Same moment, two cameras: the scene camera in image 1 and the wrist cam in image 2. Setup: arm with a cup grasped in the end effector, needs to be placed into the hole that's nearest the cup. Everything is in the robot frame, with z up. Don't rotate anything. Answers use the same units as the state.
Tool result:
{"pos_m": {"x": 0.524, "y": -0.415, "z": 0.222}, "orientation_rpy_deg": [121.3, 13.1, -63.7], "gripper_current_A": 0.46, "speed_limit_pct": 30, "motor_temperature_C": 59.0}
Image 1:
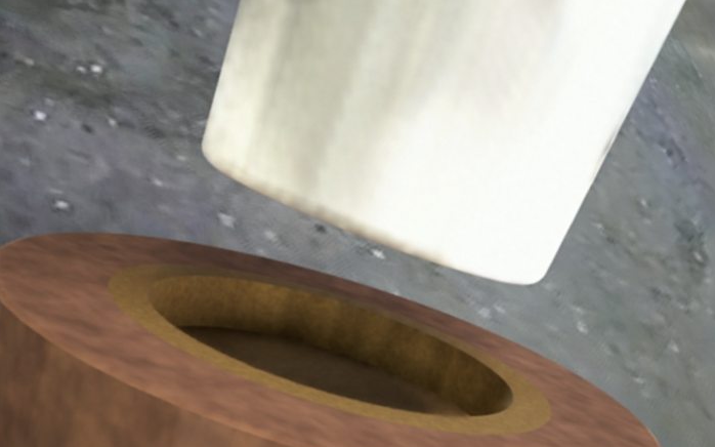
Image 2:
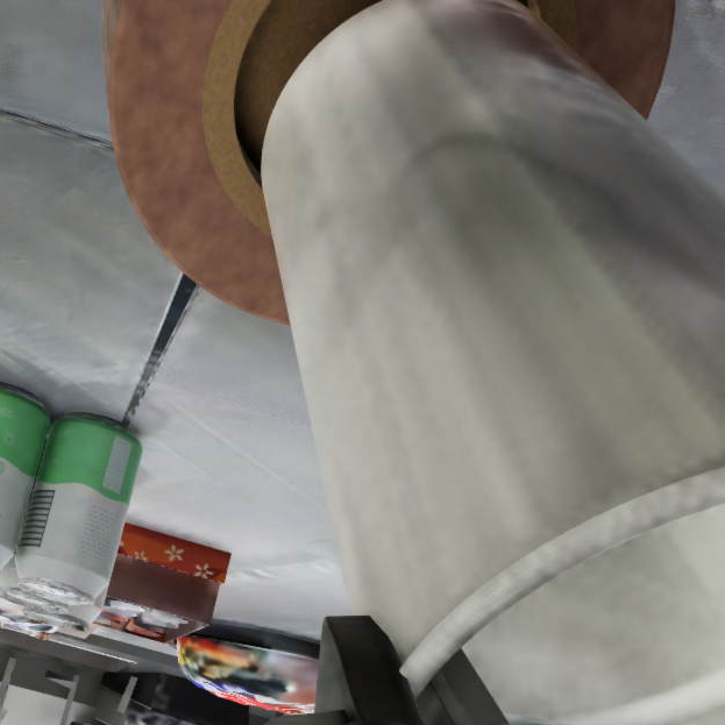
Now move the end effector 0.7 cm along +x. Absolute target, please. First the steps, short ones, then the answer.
Now at {"x": 0.524, "y": -0.415, "z": 0.222}
Move by {"x": 0.007, "y": 0.000, "z": 0.000}
x: 0.524 + 0.007 = 0.531
y: -0.415 + 0.000 = -0.415
z: 0.222 + 0.000 = 0.222
=> {"x": 0.531, "y": -0.415, "z": 0.222}
